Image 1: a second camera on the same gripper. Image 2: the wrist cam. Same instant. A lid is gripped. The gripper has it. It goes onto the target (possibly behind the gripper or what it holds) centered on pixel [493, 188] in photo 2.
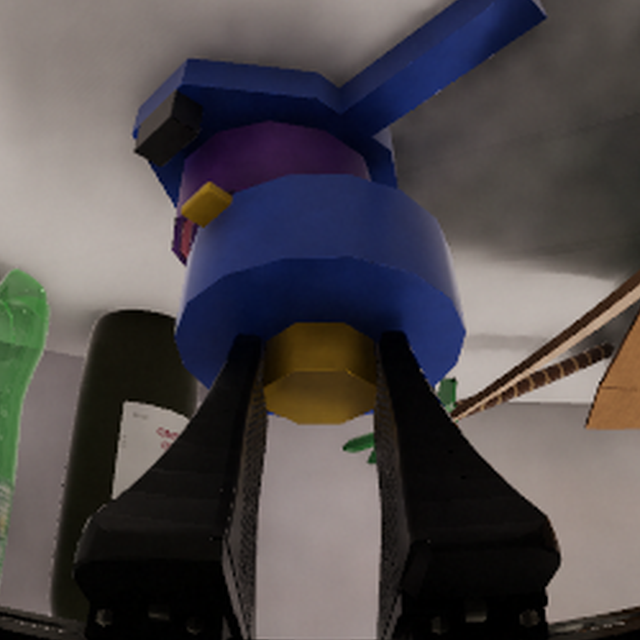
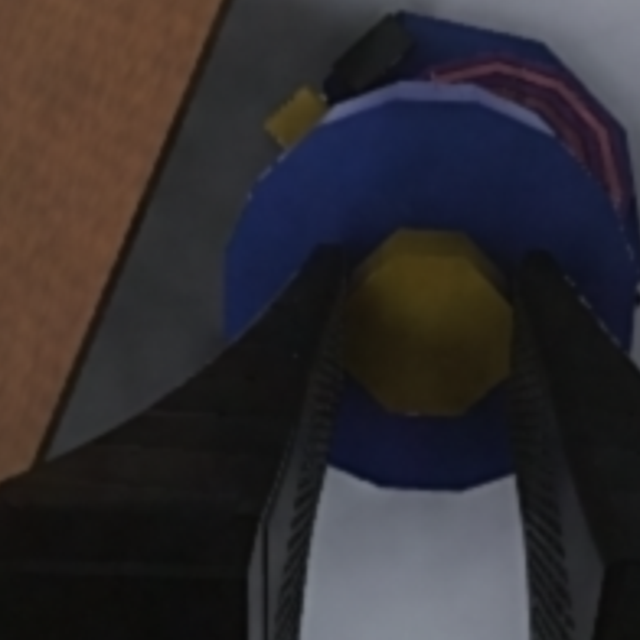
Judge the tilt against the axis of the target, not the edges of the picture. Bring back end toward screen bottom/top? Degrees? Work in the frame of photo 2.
Toward screen top, 9°
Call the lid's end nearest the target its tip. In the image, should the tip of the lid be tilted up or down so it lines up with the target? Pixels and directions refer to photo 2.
down
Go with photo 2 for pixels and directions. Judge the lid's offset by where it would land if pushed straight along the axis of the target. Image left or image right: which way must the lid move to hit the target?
Image right
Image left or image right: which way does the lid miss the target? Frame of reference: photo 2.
Image left
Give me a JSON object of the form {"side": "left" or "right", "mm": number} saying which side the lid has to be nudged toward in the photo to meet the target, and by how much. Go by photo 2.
{"side": "right", "mm": 15}
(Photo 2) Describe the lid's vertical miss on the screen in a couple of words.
Too far down
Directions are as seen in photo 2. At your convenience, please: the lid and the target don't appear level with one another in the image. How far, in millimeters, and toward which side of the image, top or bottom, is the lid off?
Toward the bottom, 12 mm
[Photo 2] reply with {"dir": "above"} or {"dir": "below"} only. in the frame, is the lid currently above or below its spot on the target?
{"dir": "below"}
